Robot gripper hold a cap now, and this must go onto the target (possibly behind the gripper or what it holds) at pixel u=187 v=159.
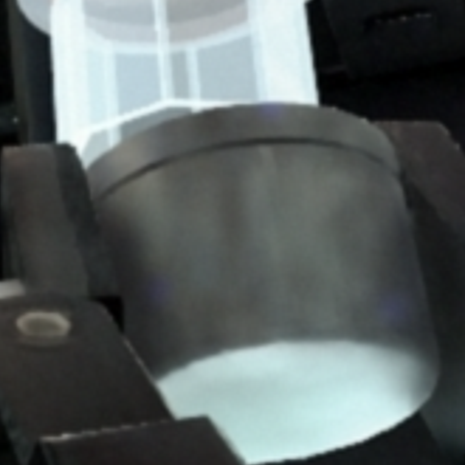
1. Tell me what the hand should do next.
Tilt the cap's back end 4° left and 5° away from the camera, pivoting on its leading end. Move the cap 4 mm left and 2 mm away from the camera. Then slide it straight on.

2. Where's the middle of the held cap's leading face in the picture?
(230, 185)

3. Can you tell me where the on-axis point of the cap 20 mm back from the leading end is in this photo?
(267, 372)

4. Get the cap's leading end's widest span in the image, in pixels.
328 px

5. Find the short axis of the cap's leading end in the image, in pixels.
159 px

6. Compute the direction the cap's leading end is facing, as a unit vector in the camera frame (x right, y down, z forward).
[-0.07, -0.82, 0.57]

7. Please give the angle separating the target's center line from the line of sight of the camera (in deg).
64°

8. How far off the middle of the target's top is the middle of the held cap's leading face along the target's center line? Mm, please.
4 mm

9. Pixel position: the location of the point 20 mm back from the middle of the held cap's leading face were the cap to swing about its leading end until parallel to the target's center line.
(253, 381)

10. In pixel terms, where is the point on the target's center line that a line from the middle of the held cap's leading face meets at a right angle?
(191, 196)

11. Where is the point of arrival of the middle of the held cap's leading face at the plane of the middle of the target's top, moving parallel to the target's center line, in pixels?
(226, 147)
